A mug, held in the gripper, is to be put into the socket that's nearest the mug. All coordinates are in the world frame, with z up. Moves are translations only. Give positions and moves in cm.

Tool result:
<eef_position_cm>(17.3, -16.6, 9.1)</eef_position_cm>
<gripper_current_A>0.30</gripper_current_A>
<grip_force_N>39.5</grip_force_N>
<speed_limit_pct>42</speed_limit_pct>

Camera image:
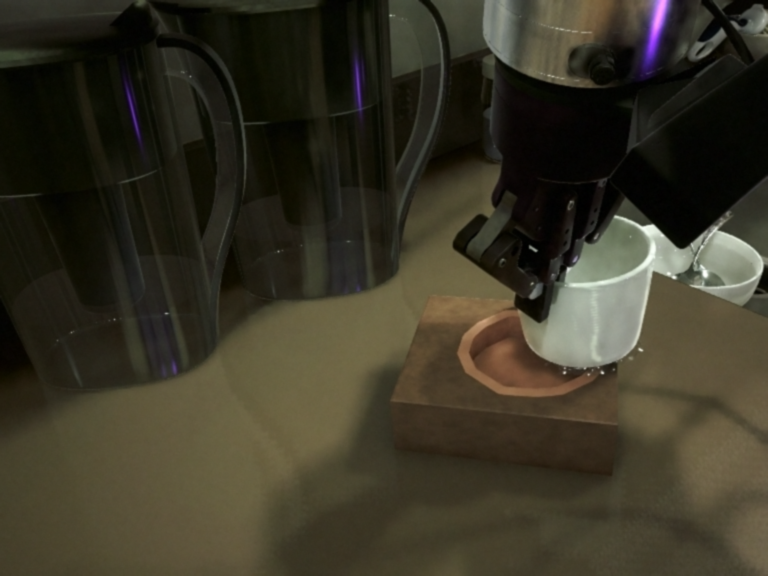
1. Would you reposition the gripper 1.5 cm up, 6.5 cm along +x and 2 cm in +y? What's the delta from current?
(6.5, 2.0, 1.5)
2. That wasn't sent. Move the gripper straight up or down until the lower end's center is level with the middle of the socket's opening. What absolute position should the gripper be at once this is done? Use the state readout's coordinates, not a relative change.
(17.3, -16.6, 8.5)
